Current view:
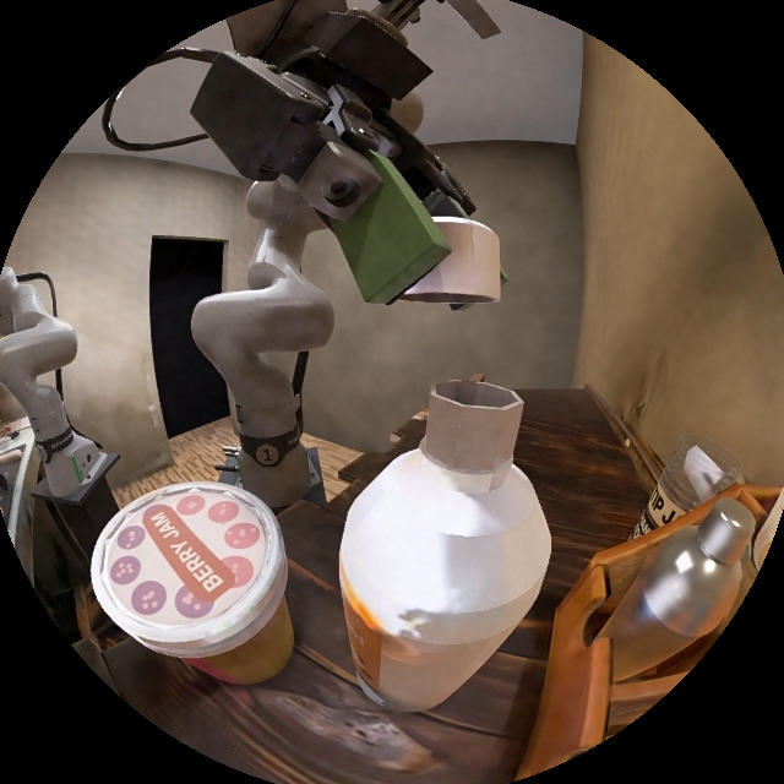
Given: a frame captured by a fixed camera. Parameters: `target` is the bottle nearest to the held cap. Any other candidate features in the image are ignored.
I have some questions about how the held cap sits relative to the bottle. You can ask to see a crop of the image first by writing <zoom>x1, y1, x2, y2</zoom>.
<zoom>360, 210, 610, 460</zoom>
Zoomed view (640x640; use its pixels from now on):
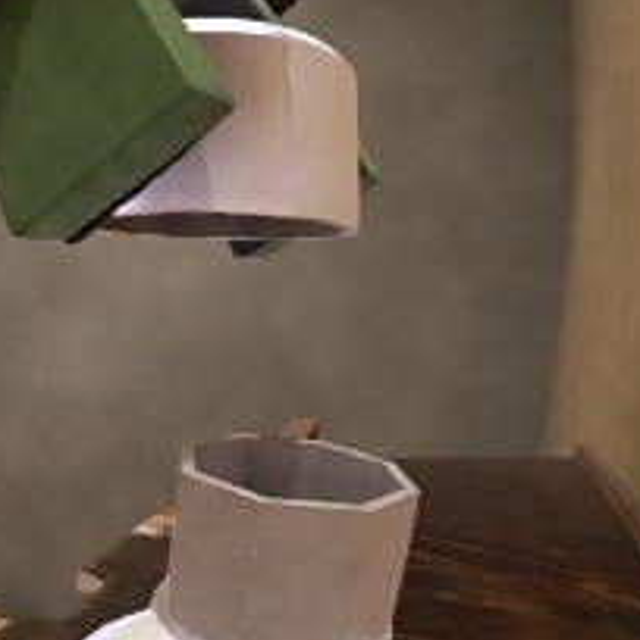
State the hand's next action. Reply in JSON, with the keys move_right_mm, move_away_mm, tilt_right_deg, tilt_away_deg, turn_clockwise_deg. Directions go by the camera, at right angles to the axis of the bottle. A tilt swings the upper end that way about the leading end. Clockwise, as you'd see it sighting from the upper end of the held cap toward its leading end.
{"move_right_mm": 11.5, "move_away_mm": -8.2, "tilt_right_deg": 3, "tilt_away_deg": -3, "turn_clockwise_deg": 0}
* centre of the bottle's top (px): [296, 466]
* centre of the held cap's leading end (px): [215, 228]
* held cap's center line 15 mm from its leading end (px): [215, 105]
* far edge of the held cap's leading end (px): [223, 239]
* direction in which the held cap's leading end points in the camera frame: [0.00, 0.97, 0.23]
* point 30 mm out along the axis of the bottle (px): [323, 189]
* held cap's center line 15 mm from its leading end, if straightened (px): [222, 103]
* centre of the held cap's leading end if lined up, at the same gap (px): [320, 234]
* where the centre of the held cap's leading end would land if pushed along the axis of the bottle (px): [199, 436]
